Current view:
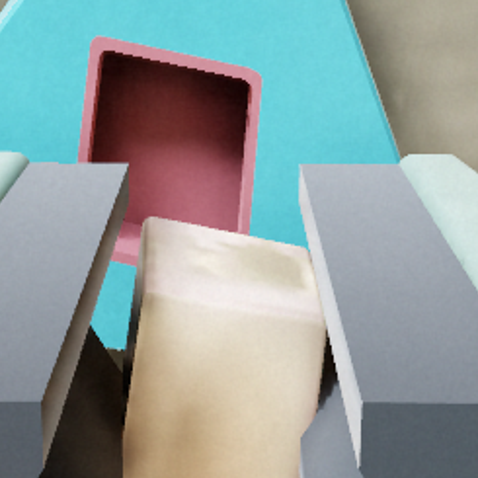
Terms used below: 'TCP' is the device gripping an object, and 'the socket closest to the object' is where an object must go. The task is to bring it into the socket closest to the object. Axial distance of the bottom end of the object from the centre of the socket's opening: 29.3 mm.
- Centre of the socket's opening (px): (171, 169)
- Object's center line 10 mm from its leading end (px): (218, 407)
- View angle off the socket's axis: 22 deg
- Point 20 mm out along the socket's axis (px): (162, 255)
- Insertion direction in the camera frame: [0.00, -0.46, 0.89]
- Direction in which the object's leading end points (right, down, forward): [0.01, -0.45, 0.89]
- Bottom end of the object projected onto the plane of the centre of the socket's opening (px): (220, 200)
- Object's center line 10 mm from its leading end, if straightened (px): (219, 408)

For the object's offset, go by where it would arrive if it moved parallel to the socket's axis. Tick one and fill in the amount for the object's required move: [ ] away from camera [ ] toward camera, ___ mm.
Toward camera, 3 mm

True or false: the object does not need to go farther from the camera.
True

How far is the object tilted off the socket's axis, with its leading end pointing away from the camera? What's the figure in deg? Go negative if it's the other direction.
1
